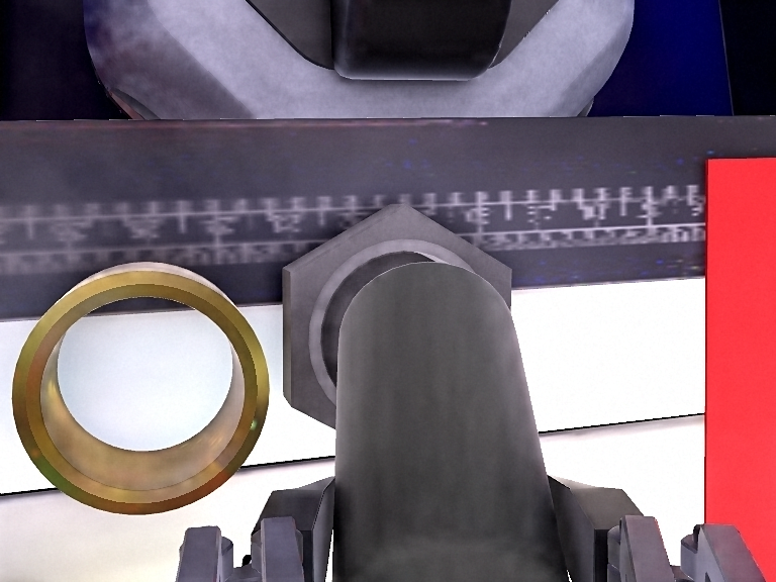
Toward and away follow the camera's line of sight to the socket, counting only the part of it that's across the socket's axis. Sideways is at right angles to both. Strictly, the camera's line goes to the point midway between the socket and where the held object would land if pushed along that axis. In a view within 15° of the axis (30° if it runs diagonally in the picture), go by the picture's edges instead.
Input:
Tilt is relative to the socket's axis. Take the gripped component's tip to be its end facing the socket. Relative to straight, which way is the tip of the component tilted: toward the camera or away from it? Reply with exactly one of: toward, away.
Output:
away
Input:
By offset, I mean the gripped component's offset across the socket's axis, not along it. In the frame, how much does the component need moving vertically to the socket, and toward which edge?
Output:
2.7 mm, toward the bottom edge
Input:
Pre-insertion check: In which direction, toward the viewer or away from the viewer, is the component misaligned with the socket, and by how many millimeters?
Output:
Away from the viewer, 3.1 mm
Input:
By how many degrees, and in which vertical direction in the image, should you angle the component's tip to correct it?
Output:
26° down
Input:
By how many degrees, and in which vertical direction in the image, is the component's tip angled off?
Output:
26° up
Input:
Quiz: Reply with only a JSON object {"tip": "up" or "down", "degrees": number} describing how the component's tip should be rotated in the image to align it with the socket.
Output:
{"tip": "down", "degrees": 26}
